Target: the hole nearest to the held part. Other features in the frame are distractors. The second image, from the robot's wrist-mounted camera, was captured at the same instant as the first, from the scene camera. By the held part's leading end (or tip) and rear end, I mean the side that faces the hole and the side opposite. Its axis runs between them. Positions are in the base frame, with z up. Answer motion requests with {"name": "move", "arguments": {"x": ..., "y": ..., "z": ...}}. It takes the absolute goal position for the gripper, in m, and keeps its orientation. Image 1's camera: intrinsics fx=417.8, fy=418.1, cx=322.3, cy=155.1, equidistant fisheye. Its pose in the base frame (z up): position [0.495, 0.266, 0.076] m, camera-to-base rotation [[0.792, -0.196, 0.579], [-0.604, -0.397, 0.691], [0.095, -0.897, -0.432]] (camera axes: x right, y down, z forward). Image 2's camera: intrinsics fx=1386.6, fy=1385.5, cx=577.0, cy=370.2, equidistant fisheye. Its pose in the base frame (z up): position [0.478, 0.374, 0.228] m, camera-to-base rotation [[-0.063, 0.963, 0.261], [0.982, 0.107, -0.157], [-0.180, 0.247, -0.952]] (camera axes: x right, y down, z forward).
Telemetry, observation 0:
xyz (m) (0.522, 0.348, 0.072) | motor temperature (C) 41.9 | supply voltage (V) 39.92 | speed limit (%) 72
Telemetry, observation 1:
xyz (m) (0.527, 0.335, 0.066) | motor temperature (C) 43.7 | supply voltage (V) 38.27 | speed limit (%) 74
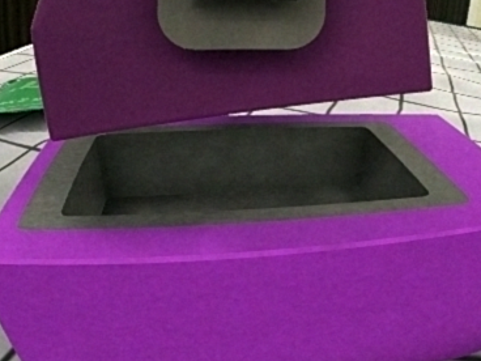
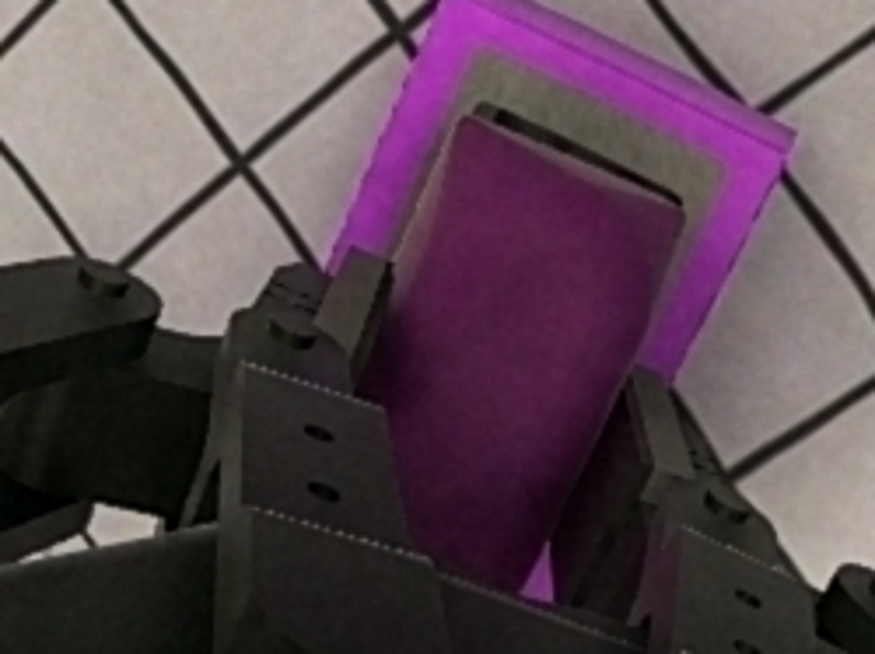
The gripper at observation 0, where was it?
(0.522, 0.348, 0.072)

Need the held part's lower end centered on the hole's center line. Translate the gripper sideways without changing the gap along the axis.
{"name": "move", "arguments": {"x": 0.528, "y": 0.335, "z": 0.066}}

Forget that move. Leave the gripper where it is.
{"name": "move", "arguments": {"x": 0.527, "y": 0.335, "z": 0.066}}
